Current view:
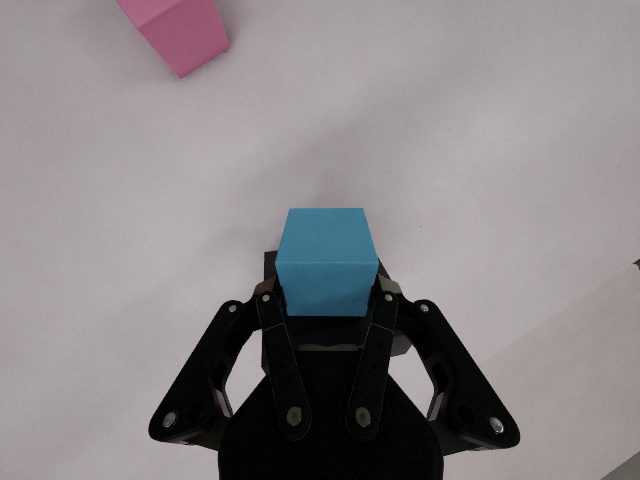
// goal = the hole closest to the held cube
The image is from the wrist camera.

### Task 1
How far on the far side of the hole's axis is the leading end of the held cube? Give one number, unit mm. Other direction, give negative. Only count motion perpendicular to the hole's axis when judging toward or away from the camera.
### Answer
6.6

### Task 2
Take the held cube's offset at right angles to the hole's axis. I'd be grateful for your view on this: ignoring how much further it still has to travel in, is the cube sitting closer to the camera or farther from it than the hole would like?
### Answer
farther

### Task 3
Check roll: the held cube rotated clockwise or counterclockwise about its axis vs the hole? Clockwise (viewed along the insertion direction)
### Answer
Clockwise

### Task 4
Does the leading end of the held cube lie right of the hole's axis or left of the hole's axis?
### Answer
Right

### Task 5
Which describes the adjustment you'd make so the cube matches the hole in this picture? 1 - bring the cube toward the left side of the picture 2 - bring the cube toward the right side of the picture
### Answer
1

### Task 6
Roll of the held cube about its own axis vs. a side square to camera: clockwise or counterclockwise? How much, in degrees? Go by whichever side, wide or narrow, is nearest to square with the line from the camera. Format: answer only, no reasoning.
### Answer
0°

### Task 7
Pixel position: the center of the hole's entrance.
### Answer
[313, 294]

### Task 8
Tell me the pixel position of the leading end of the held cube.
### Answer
[326, 284]

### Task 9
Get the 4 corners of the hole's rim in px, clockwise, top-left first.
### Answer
[276, 272], [339, 262], [361, 322], [278, 339]

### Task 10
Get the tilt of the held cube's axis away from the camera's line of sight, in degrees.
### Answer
37

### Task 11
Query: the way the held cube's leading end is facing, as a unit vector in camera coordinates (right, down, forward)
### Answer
[0.02, 0.76, 0.65]

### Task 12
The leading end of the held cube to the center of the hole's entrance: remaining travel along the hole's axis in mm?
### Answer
5.6 mm

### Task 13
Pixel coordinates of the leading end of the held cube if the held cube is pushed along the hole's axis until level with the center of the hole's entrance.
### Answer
[326, 287]

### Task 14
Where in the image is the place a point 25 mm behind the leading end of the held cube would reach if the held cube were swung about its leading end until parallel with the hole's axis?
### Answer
[326, 265]

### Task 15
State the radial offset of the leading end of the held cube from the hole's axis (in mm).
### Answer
12.9
